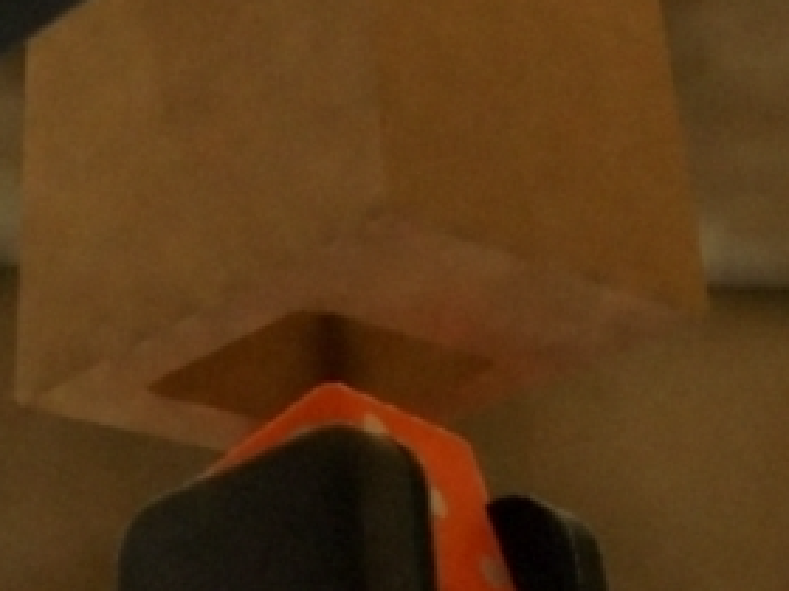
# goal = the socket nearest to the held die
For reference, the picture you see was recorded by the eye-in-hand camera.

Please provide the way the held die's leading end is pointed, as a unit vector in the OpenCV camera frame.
[-0.23, -0.66, 0.72]
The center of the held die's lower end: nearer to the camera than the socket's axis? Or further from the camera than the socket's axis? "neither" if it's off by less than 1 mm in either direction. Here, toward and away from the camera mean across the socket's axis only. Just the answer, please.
Further
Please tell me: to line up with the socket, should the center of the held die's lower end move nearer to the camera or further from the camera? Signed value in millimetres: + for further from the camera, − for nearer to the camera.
-5
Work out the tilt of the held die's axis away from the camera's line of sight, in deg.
58 degrees
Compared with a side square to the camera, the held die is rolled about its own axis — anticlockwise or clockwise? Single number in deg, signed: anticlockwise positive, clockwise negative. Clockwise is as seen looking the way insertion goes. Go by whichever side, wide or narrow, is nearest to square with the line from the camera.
35
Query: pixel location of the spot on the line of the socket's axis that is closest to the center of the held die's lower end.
(324, 436)
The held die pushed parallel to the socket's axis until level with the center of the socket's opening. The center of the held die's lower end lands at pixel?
(319, 403)
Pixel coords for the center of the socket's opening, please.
(321, 376)
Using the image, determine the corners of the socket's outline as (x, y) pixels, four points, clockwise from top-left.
(136, 390), (305, 305), (507, 362), (334, 437)
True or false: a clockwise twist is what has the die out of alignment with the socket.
True
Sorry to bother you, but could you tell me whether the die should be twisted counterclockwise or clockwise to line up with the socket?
Counterclockwise
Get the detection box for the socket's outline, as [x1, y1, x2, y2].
[136, 305, 507, 437]
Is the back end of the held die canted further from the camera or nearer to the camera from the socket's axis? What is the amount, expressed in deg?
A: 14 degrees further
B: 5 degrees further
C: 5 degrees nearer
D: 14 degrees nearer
D
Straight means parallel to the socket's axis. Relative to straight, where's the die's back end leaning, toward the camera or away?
It's leaning toward the camera.
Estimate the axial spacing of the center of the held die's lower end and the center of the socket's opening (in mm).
4 mm
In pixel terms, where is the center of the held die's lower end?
(321, 462)
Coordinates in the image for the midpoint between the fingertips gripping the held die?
(357, 517)
